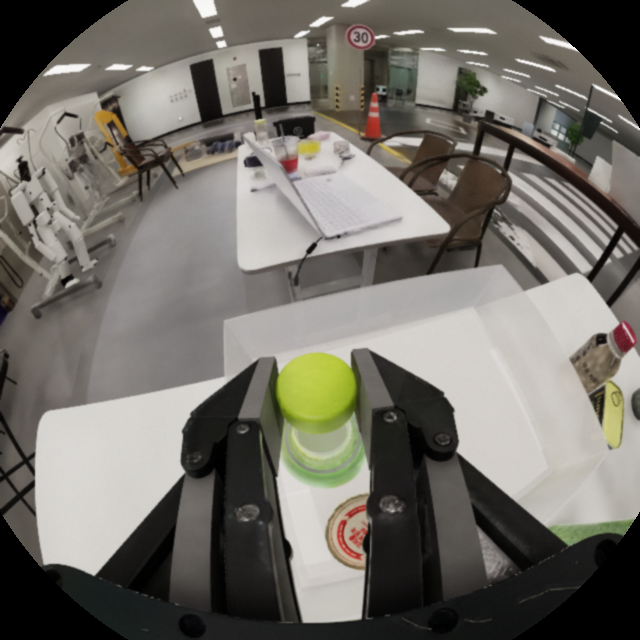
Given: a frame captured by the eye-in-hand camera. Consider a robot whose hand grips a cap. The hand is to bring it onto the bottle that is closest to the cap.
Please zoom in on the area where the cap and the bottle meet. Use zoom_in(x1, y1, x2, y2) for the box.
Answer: zoom_in(240, 330, 380, 470)
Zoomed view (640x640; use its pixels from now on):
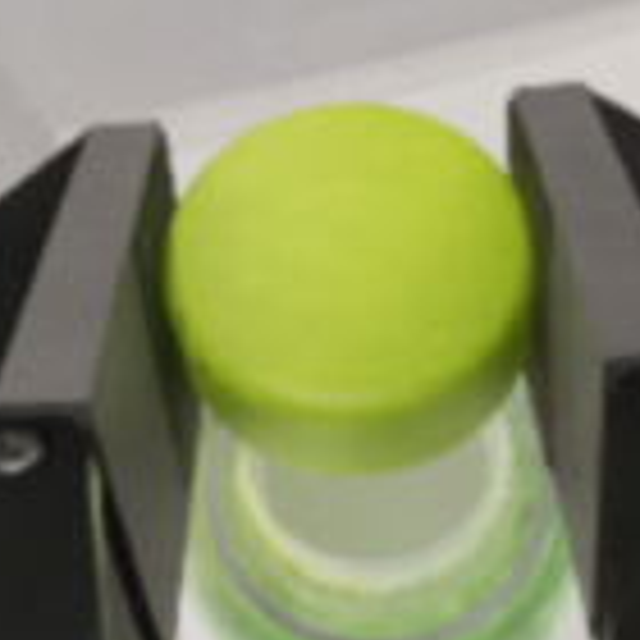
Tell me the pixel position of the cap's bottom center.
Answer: (355, 316)
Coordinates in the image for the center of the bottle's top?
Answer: (370, 437)
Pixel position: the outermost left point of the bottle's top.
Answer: (242, 437)
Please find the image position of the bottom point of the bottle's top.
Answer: (370, 562)
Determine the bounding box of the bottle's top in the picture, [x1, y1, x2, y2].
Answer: [245, 318, 497, 562]
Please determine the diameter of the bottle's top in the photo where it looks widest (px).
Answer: 254
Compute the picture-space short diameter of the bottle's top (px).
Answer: 242
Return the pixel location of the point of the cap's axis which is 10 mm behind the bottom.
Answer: (347, 256)
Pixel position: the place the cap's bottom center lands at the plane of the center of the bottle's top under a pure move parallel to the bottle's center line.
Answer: (366, 381)
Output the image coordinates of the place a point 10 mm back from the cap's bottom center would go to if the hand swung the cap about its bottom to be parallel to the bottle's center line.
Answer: (349, 275)
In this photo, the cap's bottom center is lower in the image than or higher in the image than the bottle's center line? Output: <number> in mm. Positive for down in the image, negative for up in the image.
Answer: -6.0
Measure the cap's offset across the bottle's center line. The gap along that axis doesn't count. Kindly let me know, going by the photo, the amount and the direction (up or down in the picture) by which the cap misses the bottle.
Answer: Up, 6.0 mm
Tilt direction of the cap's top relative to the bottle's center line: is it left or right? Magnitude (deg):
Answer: 1 degree left
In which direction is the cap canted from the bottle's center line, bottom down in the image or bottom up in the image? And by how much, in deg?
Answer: 10 degrees down
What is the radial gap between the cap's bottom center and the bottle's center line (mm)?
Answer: 6.0
